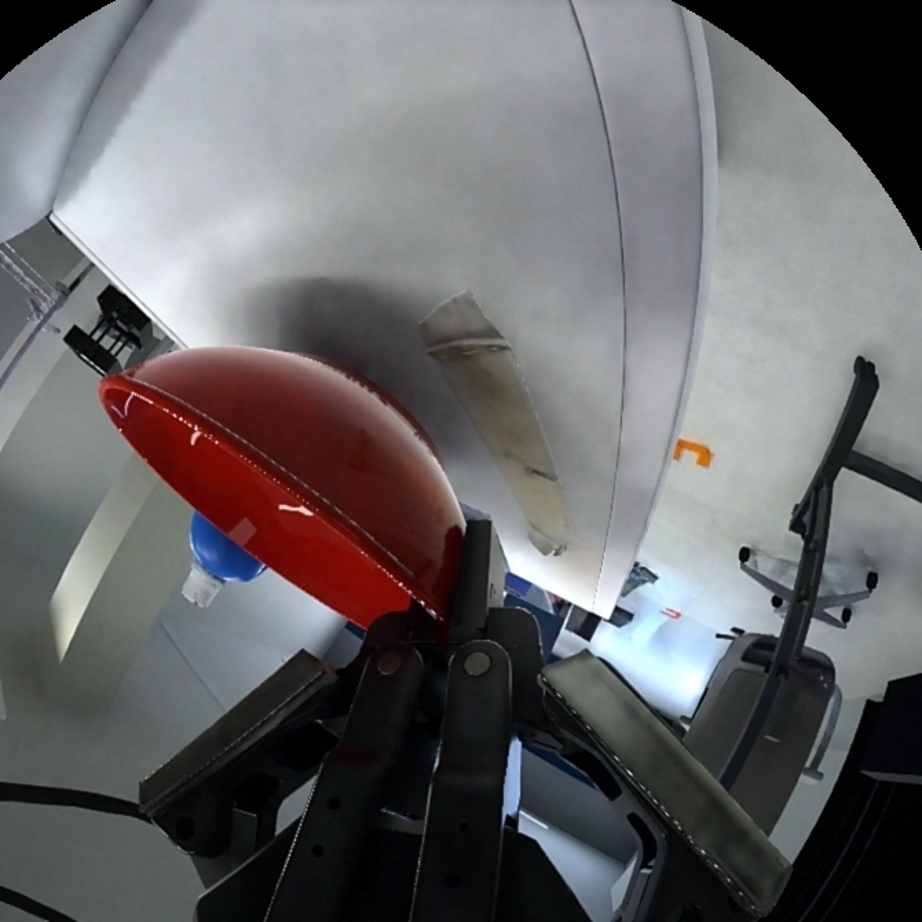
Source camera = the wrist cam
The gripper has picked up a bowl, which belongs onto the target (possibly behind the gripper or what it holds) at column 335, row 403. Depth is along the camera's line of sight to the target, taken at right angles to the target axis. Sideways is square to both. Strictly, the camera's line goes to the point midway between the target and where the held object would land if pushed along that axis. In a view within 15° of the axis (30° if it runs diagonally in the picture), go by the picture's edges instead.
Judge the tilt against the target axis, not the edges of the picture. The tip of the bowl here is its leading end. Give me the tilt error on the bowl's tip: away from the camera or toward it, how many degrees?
Away from the camera, 9°
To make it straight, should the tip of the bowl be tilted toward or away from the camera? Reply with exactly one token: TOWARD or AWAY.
TOWARD
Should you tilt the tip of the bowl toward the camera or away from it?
toward
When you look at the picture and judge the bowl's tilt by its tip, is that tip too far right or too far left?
The tip is too far right.
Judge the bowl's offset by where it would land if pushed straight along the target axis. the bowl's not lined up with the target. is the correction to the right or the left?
to the left
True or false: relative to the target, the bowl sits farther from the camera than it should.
False
